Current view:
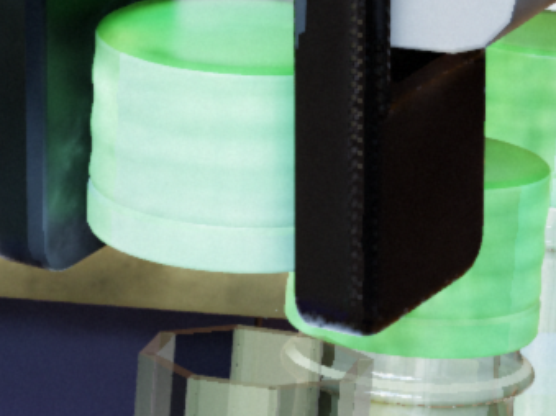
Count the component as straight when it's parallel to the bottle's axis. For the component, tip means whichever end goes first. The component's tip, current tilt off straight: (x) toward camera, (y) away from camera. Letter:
y
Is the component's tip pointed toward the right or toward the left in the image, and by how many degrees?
Toward the right, 2°
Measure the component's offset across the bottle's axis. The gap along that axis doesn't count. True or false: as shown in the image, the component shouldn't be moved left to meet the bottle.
True
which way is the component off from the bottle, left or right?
left
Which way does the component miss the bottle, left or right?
left
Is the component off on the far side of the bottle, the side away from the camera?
Yes
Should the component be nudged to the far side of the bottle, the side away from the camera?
No
